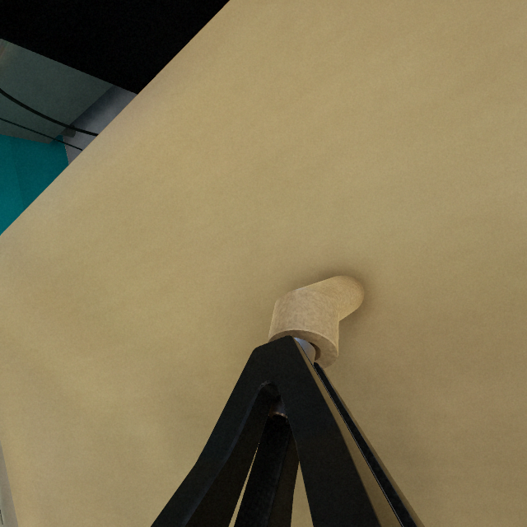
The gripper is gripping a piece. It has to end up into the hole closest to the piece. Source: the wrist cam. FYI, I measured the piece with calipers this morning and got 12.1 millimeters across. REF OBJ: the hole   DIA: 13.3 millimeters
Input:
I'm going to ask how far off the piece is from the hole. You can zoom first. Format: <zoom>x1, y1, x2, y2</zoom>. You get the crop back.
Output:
<zoom>220, 270, 410, 460</zoom>
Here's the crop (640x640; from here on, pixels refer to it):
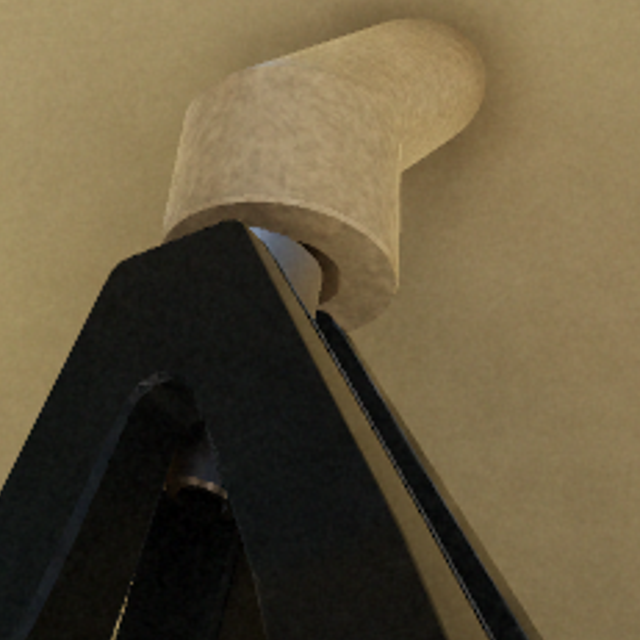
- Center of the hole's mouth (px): (275, 274)
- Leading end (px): (261, 257)
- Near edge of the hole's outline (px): (280, 236)
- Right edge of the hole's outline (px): (341, 284)
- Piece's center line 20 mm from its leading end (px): (210, 460)
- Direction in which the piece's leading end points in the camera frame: [0.28, -0.68, 0.68]
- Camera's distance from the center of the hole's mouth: 11.7 cm
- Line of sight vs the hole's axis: 56.8°
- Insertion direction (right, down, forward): [0.18, -0.66, 0.73]
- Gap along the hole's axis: 2.7 mm
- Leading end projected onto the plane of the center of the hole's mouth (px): (264, 233)
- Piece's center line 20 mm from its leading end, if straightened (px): (236, 462)
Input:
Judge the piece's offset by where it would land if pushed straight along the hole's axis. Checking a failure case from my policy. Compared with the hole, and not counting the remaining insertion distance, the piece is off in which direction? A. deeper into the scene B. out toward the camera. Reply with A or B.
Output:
B
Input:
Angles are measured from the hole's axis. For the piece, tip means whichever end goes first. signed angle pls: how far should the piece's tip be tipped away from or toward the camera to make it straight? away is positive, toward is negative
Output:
+2.5°
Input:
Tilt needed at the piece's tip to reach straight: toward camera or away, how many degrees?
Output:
Away, 2.5°
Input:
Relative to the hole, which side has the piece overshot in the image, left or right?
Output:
Left
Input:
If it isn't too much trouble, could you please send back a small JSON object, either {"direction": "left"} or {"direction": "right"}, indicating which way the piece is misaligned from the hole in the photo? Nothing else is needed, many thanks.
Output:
{"direction": "left"}
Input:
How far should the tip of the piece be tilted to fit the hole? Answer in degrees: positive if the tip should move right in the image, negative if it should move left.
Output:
-6.1°
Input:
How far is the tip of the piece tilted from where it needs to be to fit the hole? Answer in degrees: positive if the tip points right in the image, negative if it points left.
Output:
+6.1°
